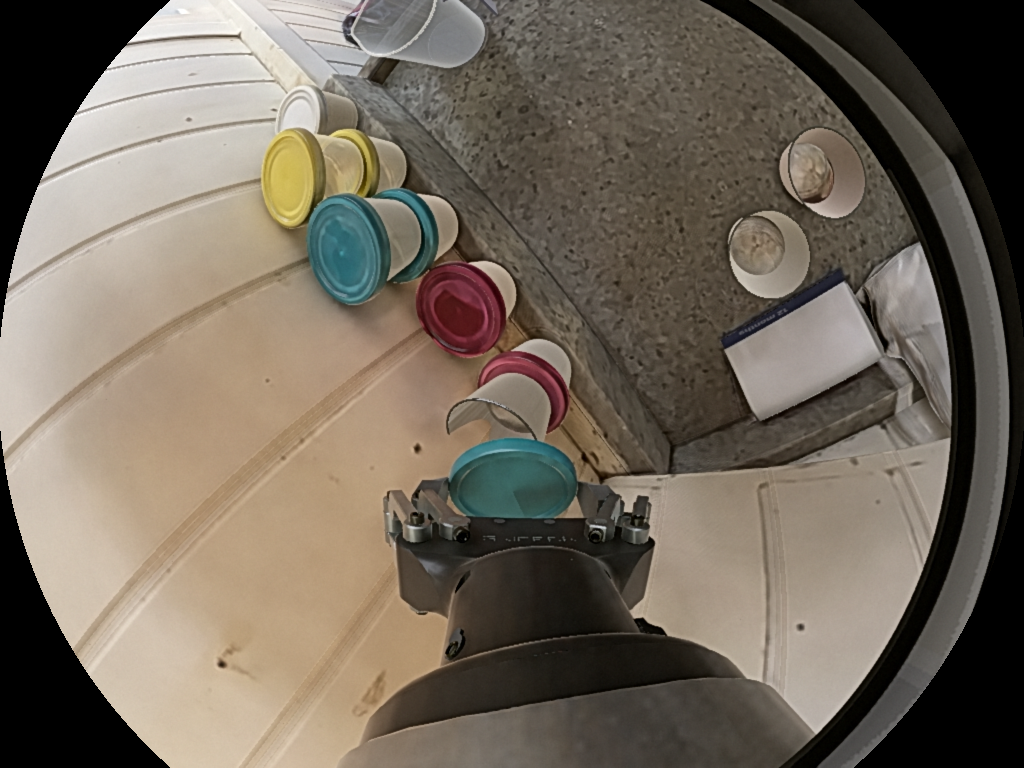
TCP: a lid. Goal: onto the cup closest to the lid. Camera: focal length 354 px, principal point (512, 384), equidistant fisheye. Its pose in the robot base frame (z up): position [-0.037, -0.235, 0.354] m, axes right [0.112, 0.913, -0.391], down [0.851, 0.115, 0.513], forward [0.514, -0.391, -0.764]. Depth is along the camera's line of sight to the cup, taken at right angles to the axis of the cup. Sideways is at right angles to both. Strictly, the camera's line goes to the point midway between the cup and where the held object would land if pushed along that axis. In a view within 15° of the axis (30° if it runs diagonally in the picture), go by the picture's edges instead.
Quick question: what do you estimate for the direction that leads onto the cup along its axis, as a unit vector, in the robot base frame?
[0.00, 0.00, -1.00]
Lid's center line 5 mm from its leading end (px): (512, 489)
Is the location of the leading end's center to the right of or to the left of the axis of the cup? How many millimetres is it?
Right, 27.3 mm
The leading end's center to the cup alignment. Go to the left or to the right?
Left
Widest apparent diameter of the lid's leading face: 128 px
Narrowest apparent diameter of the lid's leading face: 80 px
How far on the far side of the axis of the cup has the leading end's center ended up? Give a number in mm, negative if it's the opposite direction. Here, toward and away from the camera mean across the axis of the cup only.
-15.5
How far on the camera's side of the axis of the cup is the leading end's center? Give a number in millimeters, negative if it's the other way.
15.5
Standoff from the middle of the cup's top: 32.4 mm
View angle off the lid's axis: 51°
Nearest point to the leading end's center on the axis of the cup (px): (469, 473)
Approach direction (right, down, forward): [0.39, -0.51, 0.76]
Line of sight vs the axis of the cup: 50°
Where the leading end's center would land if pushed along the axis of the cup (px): (530, 450)
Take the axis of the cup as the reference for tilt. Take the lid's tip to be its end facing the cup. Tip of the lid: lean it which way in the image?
Right
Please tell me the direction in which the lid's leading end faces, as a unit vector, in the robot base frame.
[-0.07, -0.40, -0.91]
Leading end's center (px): (512, 483)
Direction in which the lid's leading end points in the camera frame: [-0.02, -0.57, 0.82]
